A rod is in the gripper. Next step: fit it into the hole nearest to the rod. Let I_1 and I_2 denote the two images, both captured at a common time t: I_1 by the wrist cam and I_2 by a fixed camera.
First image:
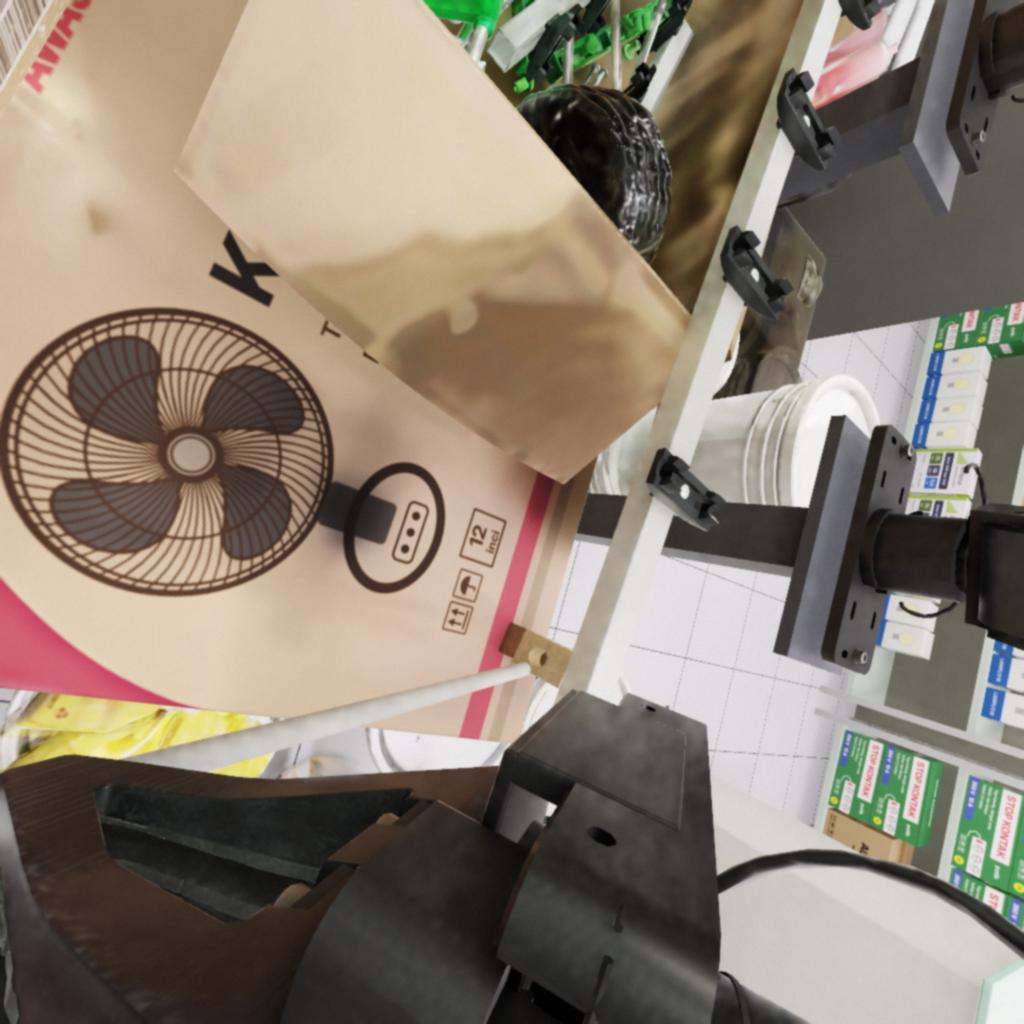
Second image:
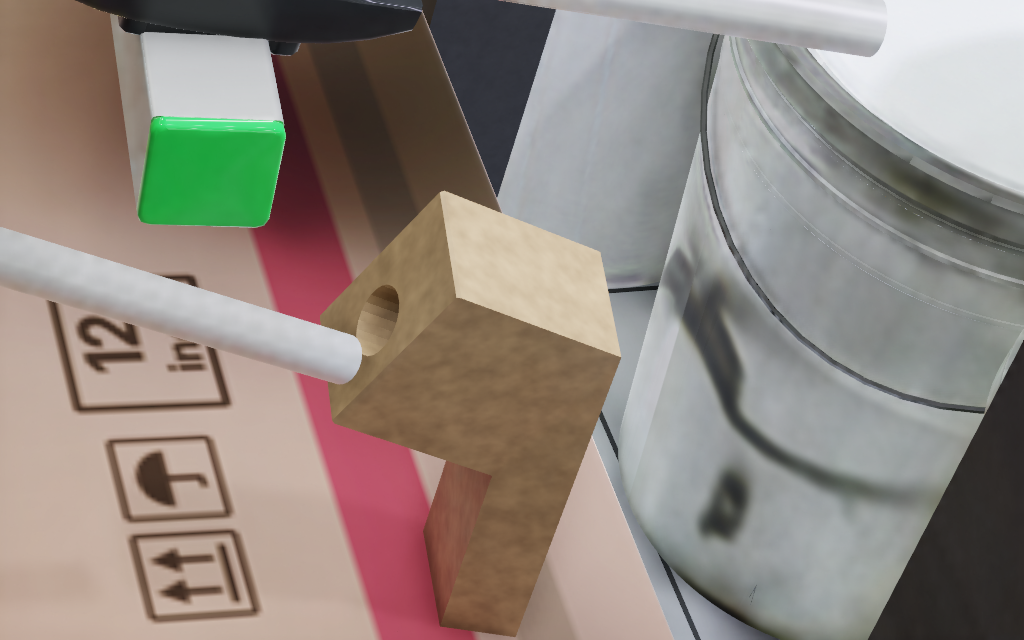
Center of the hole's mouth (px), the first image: [537, 657]
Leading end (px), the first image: [524, 669]
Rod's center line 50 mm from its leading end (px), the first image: [480, 680]
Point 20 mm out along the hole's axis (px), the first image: [521, 651]
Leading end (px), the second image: [343, 359]
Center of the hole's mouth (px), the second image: [377, 320]
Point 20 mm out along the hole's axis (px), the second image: [261, 278]
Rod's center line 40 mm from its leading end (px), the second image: [128, 294]
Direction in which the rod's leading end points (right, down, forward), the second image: [0.67, 0.22, 0.70]
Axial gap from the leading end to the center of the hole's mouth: 5.9 mm
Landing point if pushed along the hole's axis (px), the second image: [377, 371]
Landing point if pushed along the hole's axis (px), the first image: [528, 670]
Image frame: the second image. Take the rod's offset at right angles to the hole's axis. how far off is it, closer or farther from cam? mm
closer, 5.0 mm
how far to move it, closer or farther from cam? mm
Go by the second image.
farther, 5.0 mm
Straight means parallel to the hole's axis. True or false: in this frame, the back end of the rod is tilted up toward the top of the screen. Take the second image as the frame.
False
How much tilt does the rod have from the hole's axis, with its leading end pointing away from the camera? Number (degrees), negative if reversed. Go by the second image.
13
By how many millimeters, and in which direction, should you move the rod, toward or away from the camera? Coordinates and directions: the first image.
2.9 mm toward the camera
